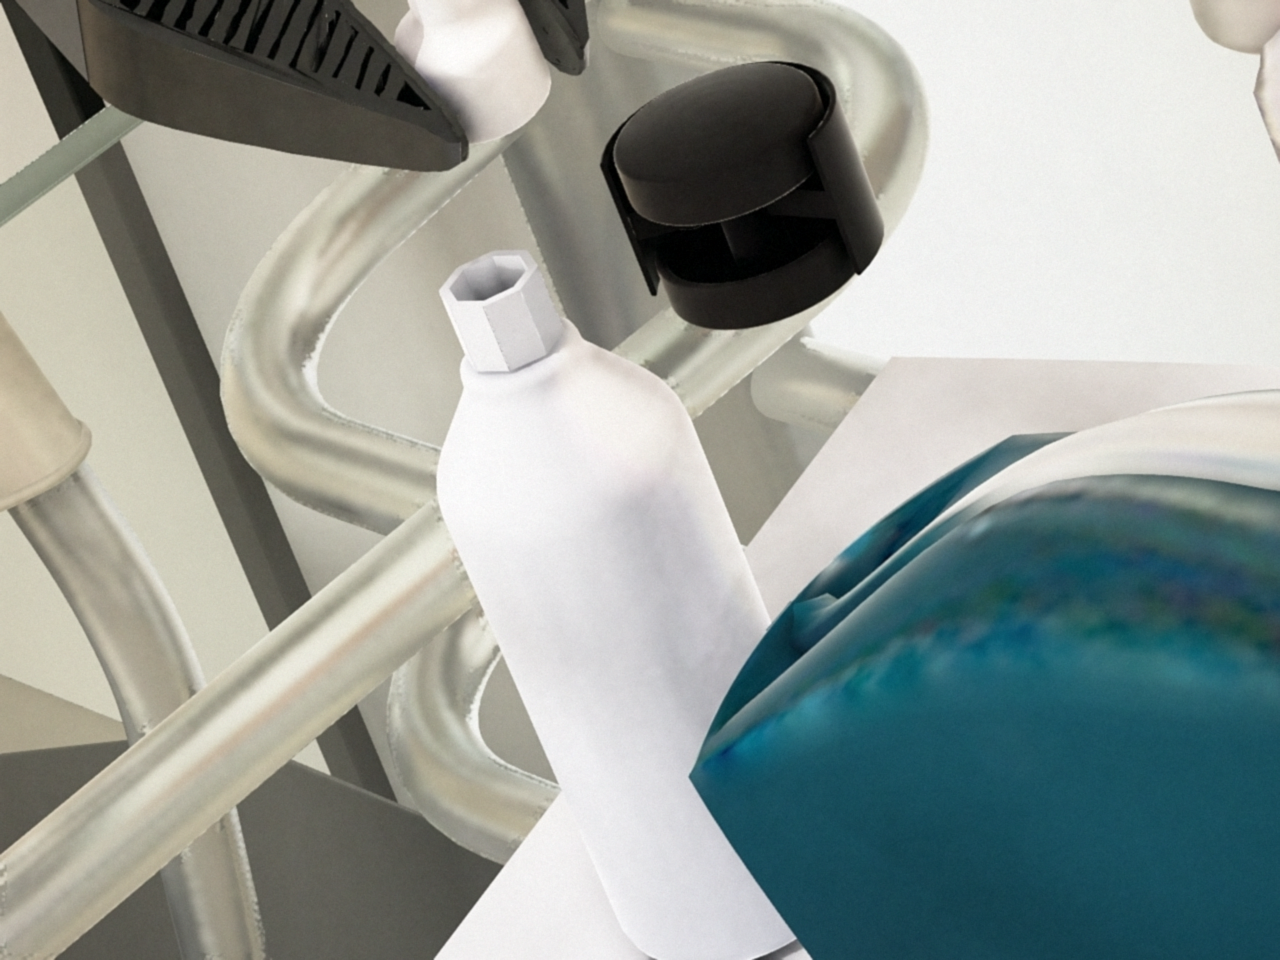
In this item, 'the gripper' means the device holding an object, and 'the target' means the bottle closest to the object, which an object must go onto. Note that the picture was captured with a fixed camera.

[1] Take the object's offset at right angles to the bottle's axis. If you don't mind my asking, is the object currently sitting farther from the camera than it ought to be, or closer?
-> farther
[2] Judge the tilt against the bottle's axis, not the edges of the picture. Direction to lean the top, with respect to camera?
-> Away from the camera.
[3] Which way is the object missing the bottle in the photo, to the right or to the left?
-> It's missing it to the right.
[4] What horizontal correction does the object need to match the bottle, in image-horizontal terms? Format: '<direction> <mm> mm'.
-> left 9.3 mm
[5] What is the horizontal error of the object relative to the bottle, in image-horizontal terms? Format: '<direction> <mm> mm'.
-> right 9.3 mm
